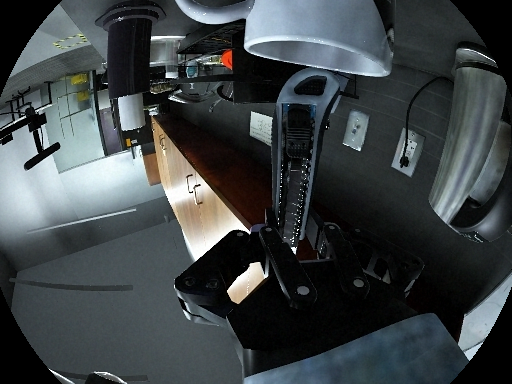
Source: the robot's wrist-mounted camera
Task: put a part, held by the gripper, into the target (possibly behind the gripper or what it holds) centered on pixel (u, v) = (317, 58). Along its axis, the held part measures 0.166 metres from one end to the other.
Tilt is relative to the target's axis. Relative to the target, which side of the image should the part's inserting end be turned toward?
Right
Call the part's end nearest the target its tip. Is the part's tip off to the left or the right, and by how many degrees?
The left, 5°
